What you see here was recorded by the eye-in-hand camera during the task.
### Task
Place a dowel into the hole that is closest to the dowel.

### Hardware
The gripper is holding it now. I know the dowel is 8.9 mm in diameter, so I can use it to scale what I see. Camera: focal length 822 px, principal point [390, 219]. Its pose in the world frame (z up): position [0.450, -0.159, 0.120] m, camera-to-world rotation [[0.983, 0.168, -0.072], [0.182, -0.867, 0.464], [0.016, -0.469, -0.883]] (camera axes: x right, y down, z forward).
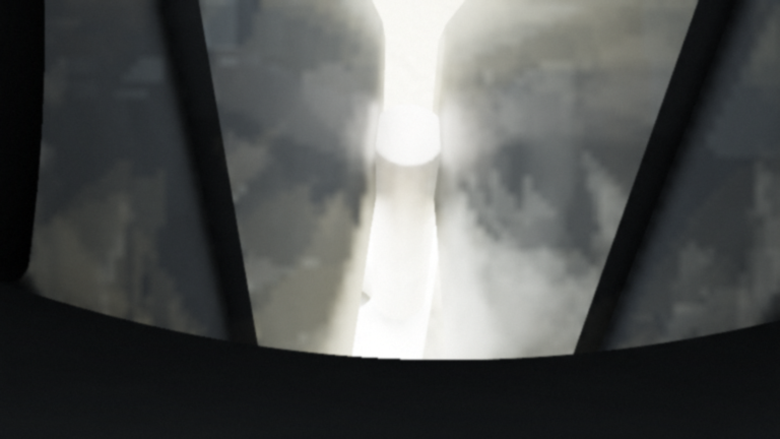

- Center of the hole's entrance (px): [347, 281]
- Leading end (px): [399, 295]
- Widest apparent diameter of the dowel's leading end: 53 px
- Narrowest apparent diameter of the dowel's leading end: 48 px
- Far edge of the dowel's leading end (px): [398, 271]
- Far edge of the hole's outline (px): [347, 255]
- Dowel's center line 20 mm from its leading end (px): [402, 241]
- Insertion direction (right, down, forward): [-0.02, 0.47, 0.88]
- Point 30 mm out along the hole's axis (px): [340, 196]
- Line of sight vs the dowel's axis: 23°
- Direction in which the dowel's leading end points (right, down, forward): [-0.01, 0.48, 0.88]
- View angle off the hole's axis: 24°
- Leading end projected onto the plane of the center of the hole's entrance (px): [398, 303]
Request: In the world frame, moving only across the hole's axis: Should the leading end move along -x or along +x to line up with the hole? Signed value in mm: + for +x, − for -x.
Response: -9.5
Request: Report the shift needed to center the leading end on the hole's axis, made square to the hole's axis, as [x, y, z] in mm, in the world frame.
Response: [-9.5, 2.4, 0.0]
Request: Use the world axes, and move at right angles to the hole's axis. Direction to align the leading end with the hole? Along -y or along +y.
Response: +y
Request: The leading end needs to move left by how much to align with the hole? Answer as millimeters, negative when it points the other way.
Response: 8.8
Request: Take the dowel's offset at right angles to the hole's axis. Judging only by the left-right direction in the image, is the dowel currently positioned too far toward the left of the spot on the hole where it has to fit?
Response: No
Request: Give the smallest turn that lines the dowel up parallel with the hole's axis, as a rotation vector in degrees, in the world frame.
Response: [1, 0, 0]
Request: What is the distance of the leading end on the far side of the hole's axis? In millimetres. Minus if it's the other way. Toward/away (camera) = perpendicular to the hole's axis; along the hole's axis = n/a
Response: -4.2
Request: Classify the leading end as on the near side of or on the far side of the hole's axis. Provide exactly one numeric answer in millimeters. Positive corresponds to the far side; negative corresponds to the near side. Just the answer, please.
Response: -4.2
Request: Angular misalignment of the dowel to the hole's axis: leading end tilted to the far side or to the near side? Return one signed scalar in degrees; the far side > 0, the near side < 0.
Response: -1
